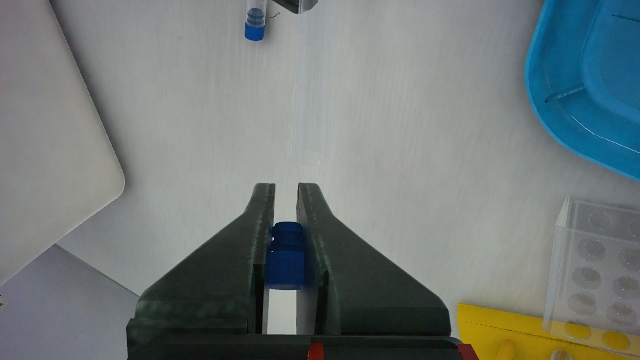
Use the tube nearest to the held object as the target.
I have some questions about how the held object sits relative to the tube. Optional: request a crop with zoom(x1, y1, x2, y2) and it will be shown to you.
zoom(210, 110, 400, 300)
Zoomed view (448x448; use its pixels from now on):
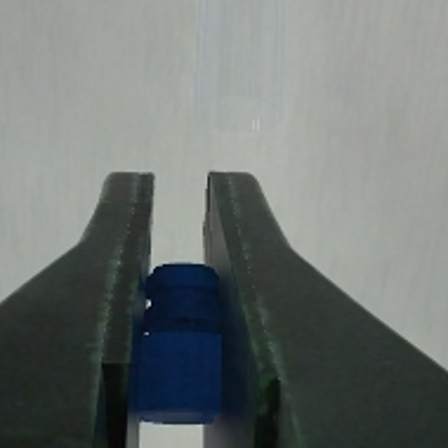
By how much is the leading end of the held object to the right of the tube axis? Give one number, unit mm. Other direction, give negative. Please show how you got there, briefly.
Leading end at (184, 270), tube at (237, 114)
Gap along the axis ≈ 20.0 mm
Pushed straight in, it lands at (192, 121)
Its miss has a component of 45.5 px left
Scale that way ≈ 7.88 px/mm
Offset = 45.5 / 7.88 = 5.8 mm
So: -5.8
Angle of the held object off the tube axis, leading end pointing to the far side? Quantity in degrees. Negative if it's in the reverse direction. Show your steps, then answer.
Leading end at (184, 270)
10 mm back along its center line: (182, 351)
If it were straight, that would be at (180, 351)
The difference has a component of 0.6 px to the far side
At about 1.94 px/mm, that's 0.6 / 1.94 = 0.3 mm
Its tail end leans asin(0.3 / 10) = 2° that way, so its leading end points to the near side
So: -2
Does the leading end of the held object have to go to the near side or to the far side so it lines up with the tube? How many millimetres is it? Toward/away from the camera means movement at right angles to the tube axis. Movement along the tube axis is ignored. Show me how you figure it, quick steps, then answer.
Leading end at (184, 270), tube at (237, 114)
Gap along the axis ≈ 20.0 mm
Pushed straight in, it lands at (192, 121)
Its miss has a component of 9.3 px to the far side
Scale that way ≈ 3.16 px/mm
Offset = 9.3 / 3.16 = 2.9 mm
So: Near side, 2.9 mm
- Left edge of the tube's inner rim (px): (196, 112)
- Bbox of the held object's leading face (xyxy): [142, 259, 225, 281]
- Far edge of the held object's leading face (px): (184, 281)
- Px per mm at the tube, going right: 7.9
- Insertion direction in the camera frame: [0.03, -0.93, 0.37]
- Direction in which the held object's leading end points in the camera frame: [0.00, -0.94, 0.34]
